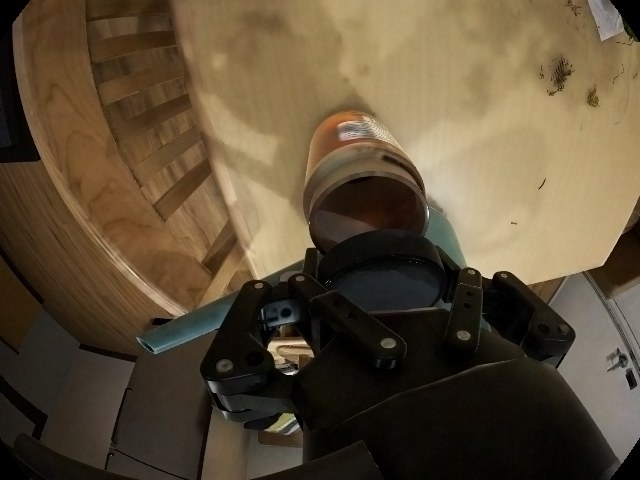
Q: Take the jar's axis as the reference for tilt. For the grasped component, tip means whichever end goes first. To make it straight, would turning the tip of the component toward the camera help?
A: No
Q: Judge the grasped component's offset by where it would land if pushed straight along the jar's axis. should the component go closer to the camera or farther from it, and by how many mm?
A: closer to the camera, 29.8 mm
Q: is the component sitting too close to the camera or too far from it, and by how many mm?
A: too far from the camera, 29.8 mm
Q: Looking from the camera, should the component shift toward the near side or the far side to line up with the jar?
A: Near side
